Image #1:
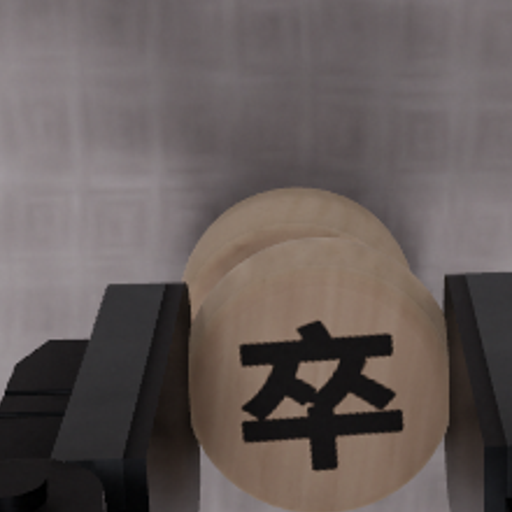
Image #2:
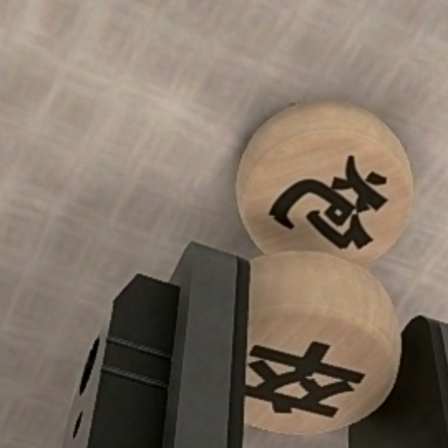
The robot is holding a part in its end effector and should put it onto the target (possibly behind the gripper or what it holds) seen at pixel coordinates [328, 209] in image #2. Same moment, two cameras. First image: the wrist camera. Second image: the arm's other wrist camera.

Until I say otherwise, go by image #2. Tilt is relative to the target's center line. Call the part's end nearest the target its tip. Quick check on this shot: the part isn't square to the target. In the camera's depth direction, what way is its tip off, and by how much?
Toward the camera, 8°
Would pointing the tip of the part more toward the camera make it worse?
Yes
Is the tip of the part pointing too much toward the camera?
Yes
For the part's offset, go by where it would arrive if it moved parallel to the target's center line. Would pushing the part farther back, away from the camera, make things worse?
Yes
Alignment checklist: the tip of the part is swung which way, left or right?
right
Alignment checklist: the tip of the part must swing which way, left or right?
left
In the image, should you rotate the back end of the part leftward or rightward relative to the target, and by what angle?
Rightward, 6°
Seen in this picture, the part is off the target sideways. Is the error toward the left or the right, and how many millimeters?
Toward the left, 6 mm
